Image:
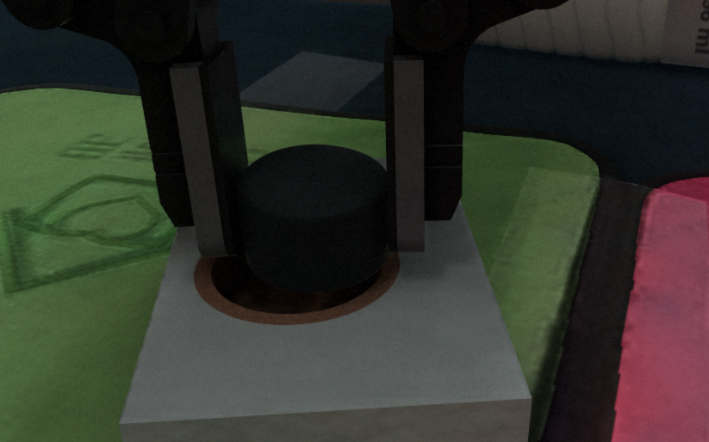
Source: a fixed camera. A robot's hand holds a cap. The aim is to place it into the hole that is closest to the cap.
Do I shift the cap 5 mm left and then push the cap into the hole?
No. Swing the cap's upper end 4 degrees to the far side, pivoting on its leading end. Then make that move, and push it straight in.
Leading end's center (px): (318, 251)
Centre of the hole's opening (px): (297, 264)
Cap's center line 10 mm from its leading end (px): (315, 209)
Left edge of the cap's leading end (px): (246, 257)
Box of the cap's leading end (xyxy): [246, 212, 391, 296]
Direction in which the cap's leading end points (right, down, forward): [0.03, 0.83, 0.55]
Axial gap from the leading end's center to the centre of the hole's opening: 4 mm
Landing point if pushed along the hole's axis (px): (319, 265)
